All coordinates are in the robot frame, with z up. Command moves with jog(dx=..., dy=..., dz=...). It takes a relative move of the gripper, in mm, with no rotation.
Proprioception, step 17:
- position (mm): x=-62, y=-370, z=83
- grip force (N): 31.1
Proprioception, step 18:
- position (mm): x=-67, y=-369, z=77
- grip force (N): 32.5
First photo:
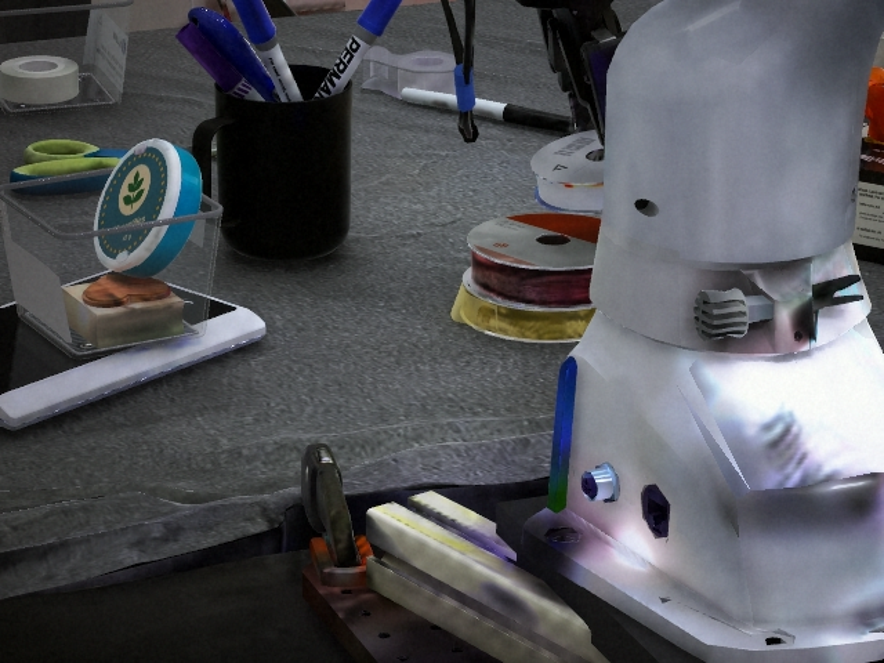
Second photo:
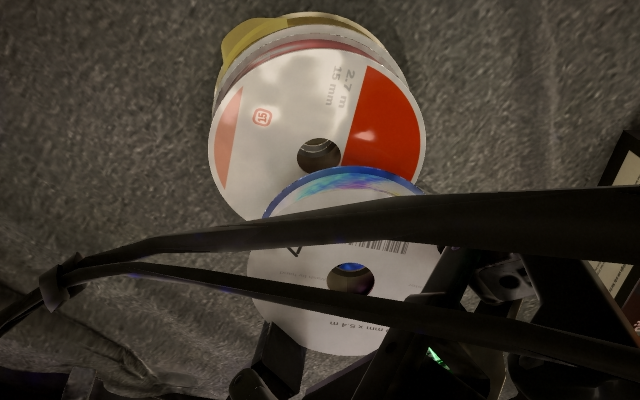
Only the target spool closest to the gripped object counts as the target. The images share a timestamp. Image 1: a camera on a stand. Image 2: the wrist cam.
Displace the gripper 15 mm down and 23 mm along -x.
jog(dx=-23, dy=0, dz=-15)
